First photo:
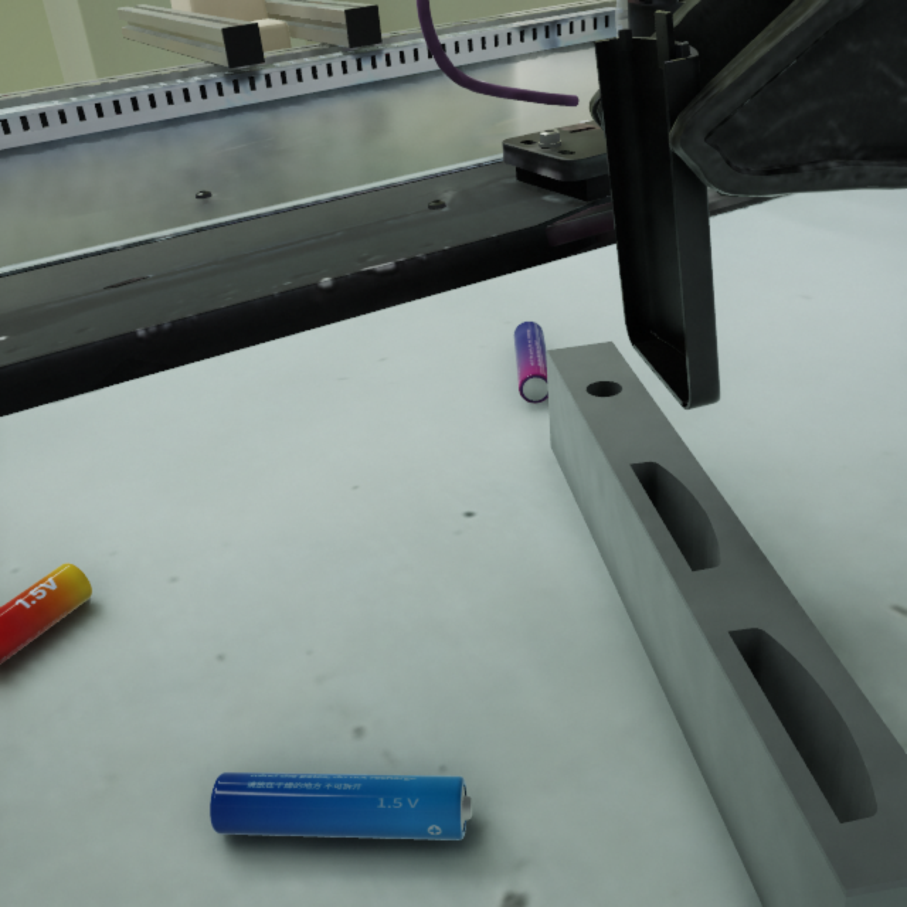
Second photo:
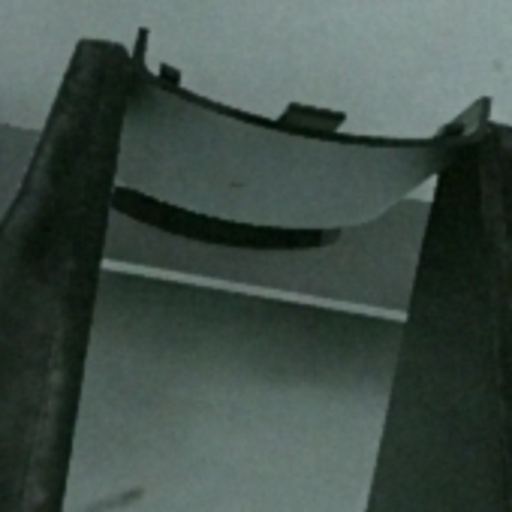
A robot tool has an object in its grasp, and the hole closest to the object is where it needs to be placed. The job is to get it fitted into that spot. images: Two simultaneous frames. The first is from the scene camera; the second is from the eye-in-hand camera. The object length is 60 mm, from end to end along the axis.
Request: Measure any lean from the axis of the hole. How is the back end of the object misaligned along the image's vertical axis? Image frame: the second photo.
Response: Tilted up
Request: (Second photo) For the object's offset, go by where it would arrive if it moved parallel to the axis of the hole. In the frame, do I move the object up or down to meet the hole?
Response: down
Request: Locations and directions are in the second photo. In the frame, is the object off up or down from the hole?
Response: up
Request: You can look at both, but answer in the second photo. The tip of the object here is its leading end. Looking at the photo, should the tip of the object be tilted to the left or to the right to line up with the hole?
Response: To the right.
